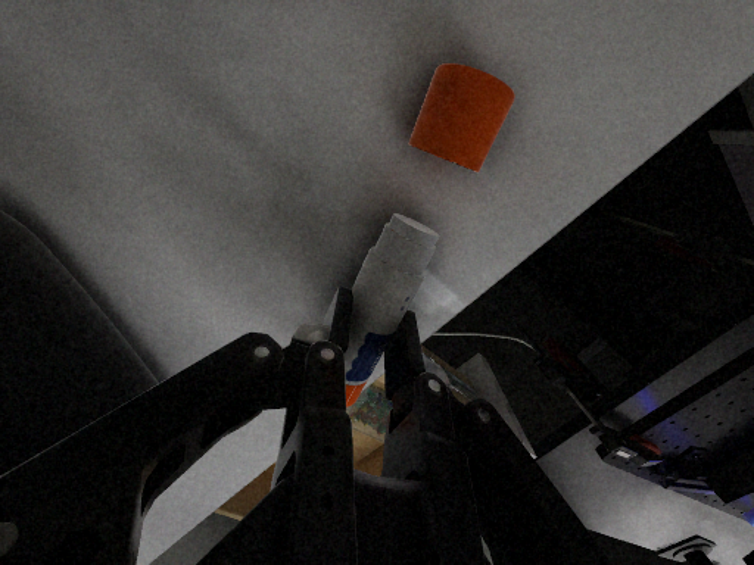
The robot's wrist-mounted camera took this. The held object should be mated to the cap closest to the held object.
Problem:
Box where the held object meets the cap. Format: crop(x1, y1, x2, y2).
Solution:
crop(270, 130, 560, 420)
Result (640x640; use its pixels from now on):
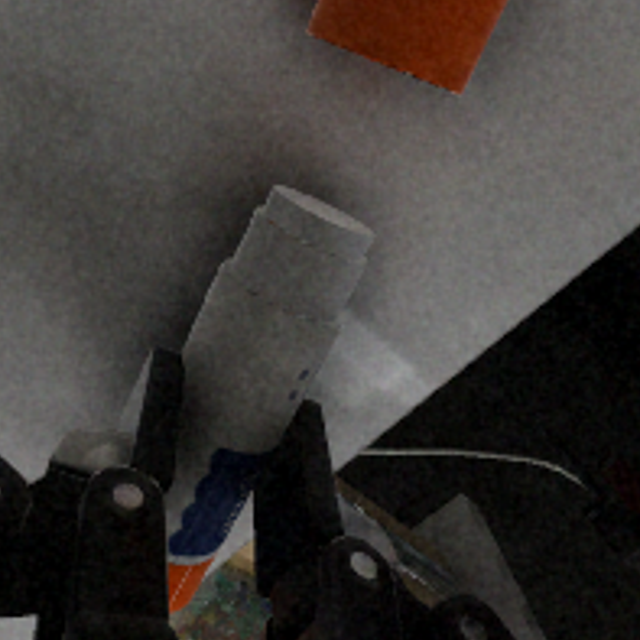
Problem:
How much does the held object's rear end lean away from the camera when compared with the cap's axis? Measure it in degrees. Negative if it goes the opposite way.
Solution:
-5
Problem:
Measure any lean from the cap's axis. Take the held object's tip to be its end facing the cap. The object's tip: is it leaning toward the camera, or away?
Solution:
away
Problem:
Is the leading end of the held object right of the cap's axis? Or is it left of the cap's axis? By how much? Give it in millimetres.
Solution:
0.8 mm right
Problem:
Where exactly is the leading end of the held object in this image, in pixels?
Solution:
(324, 210)
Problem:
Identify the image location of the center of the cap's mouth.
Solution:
(382, 64)
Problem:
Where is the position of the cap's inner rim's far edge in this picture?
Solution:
(382, 64)
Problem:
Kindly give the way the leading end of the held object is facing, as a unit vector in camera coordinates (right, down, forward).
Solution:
[0.41, -0.84, -0.36]
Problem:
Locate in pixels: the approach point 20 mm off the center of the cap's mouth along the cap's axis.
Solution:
(333, 179)
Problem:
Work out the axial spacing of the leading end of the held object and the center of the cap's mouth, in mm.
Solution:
26.3
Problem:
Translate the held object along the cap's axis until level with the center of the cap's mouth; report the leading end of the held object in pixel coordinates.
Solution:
(387, 65)
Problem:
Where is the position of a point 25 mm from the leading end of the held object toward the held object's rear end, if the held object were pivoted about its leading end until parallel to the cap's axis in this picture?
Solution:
(276, 322)
